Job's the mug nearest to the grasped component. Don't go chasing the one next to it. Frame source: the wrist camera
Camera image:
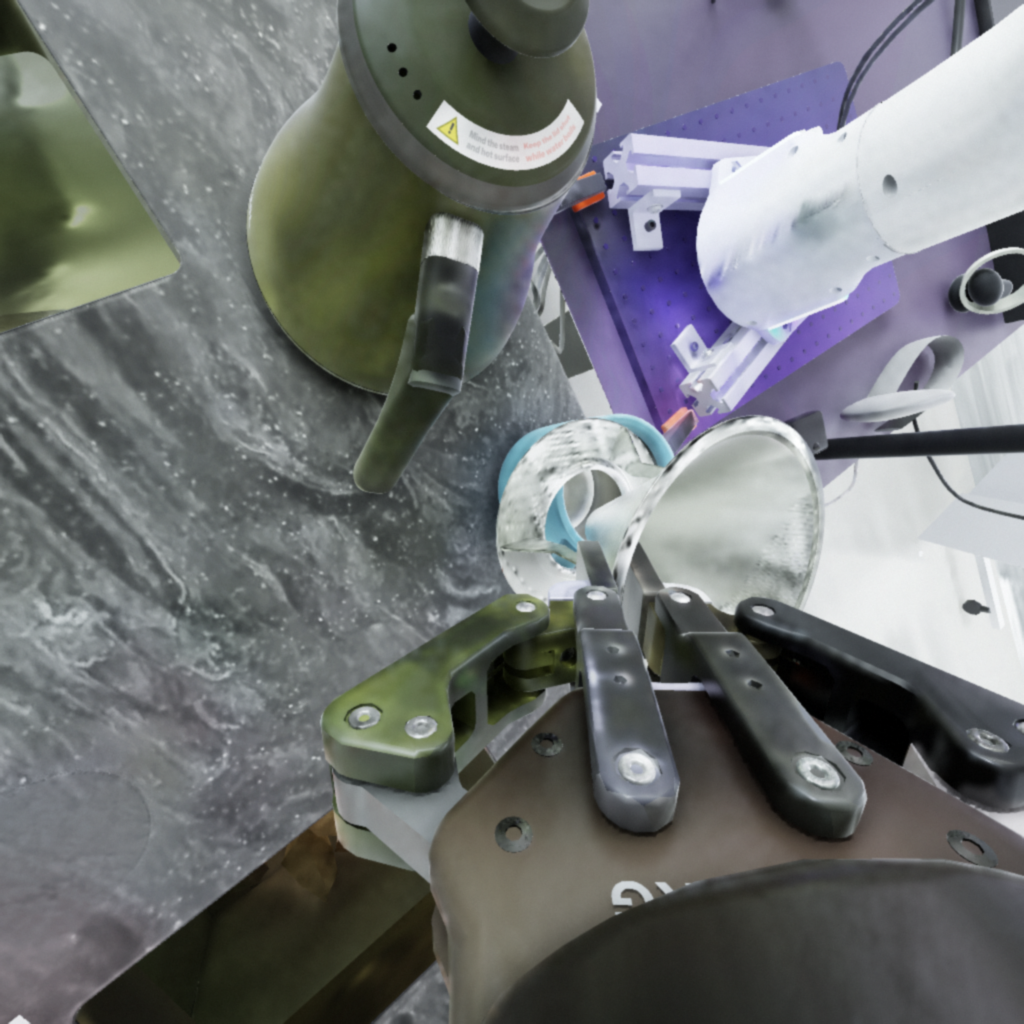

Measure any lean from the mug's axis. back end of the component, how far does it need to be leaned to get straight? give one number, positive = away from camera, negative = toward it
-7°
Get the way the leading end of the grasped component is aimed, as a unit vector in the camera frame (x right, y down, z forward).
[-0.50, -0.23, 0.84]
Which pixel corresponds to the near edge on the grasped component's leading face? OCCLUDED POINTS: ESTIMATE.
(496, 520)
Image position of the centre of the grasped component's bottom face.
(584, 519)
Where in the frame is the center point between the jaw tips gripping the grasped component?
(606, 567)
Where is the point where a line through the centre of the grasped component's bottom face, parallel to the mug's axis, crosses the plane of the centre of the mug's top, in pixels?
(567, 518)
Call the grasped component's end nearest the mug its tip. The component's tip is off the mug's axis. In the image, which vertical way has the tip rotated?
Up
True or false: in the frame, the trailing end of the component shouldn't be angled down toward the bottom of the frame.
True
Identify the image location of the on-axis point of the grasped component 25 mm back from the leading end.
(619, 533)
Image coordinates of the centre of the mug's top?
(623, 489)
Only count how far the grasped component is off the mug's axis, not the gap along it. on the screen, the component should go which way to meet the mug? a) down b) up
b
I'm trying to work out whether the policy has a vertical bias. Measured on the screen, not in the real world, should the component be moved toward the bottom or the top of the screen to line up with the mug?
Top
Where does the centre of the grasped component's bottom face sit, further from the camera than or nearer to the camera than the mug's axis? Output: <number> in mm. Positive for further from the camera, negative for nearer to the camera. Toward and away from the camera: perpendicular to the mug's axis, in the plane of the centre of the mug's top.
-34
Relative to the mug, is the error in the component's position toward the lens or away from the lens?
Toward the lens
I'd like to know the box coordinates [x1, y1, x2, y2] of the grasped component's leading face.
[496, 418, 657, 613]
